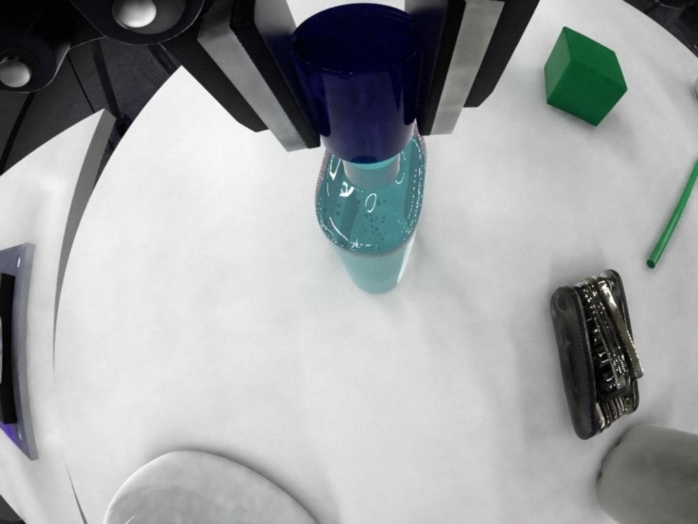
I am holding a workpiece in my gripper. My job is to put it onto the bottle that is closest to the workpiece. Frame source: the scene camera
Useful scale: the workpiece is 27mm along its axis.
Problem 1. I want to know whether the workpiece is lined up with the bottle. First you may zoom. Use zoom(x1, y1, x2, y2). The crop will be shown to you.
zoom(240, 0, 500, 260)
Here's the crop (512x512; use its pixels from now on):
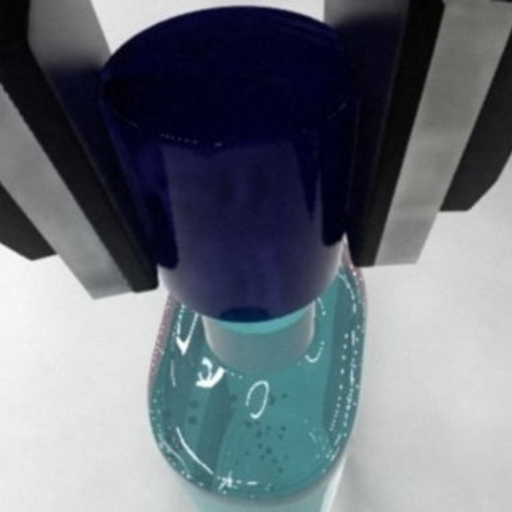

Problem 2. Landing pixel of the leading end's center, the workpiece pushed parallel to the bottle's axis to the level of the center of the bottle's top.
(254,313)

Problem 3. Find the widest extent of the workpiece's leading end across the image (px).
185

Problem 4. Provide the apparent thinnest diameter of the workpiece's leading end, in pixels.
140

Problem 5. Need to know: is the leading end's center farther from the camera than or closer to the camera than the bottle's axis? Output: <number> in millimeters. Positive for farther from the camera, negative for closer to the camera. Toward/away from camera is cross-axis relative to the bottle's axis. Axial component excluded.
1.9

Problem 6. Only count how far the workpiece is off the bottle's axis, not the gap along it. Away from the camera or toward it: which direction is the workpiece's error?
Away from the camera.

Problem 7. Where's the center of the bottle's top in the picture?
(260,324)

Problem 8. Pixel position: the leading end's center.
(247,247)

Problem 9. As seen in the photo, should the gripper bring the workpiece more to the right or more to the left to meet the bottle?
It should bring it more to the right.

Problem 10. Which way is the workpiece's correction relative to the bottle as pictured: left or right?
Right

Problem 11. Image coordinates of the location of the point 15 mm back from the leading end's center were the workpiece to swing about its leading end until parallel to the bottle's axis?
(238,157)

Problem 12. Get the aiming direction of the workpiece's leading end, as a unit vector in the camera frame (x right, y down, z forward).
[0.10, 0.23, 0.97]

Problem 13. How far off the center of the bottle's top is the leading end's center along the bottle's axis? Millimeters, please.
15.1 mm

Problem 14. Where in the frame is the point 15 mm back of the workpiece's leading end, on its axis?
(239,156)

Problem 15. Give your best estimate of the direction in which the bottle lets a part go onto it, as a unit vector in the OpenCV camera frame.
[0.11, 0.22, 0.97]
